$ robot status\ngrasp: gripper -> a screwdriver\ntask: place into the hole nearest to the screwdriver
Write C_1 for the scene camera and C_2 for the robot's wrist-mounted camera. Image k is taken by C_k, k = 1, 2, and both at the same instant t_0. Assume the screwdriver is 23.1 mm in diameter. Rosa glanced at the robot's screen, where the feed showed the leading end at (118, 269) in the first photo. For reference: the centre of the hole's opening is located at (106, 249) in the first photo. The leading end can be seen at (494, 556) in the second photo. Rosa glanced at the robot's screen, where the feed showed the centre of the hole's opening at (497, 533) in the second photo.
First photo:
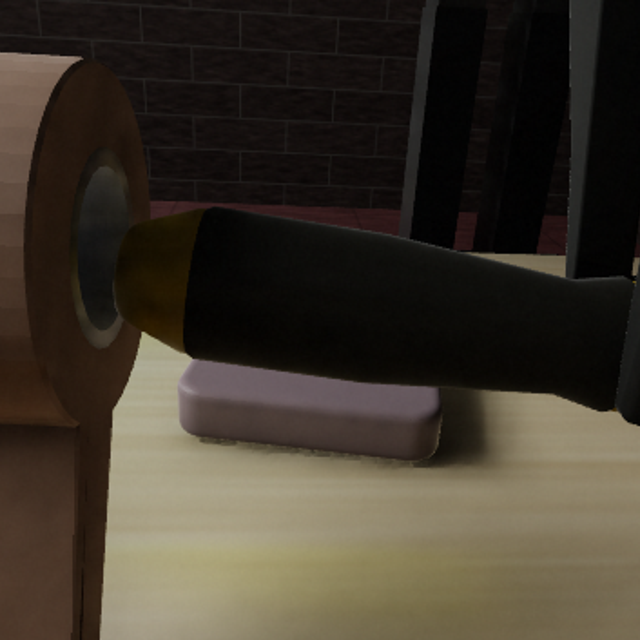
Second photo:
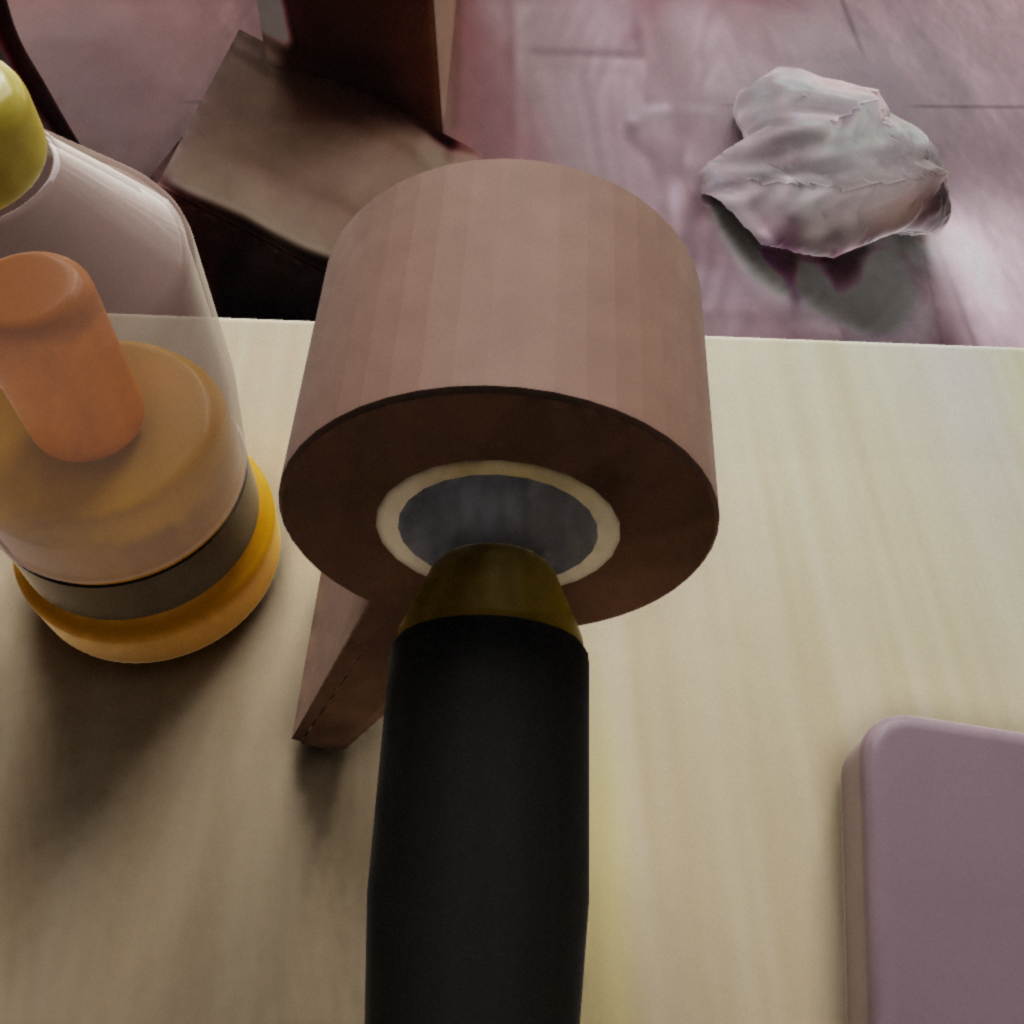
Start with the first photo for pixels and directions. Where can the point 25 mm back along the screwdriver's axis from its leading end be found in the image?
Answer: (283, 295)
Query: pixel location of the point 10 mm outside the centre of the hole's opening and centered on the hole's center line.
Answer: (174, 253)
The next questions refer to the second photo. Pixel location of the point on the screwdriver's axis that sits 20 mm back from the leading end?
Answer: (486, 717)
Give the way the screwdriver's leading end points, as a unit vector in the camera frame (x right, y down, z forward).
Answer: [0.04, -0.89, 0.45]
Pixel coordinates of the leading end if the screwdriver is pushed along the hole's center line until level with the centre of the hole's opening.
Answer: (494, 545)
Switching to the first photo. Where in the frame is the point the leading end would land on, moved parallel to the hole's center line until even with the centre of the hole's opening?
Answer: (107, 269)
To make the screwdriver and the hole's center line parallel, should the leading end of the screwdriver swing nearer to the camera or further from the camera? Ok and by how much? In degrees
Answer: 3° further
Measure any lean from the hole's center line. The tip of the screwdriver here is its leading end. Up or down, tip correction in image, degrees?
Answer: Down 6°
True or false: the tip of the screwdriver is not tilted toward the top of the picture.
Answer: False
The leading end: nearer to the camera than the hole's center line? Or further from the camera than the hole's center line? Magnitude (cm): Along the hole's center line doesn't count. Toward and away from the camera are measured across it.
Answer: 0.07 cm further
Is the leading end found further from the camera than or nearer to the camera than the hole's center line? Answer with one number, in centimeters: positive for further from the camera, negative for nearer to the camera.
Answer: 0.07
